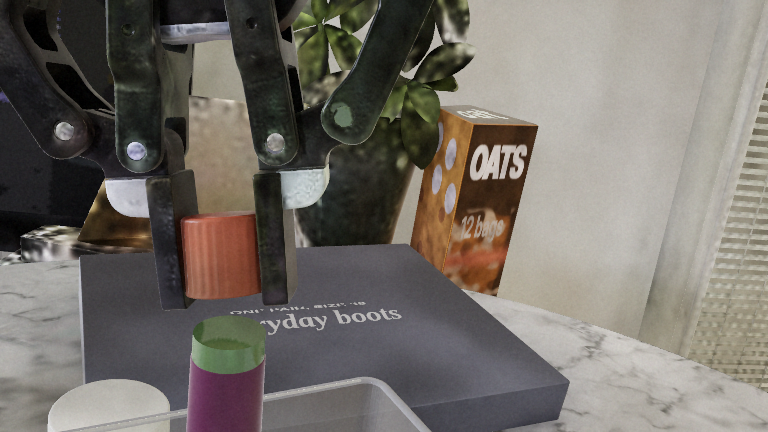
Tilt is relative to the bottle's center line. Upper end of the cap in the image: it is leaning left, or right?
left

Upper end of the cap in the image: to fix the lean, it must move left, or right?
right

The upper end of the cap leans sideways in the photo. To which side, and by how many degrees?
Left, 7°

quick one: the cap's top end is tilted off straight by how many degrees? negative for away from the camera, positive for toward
-15°

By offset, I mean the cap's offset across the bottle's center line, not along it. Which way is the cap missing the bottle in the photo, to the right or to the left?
It's missing it to the left.

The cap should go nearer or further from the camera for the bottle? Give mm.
Nearer, 1.3 mm.
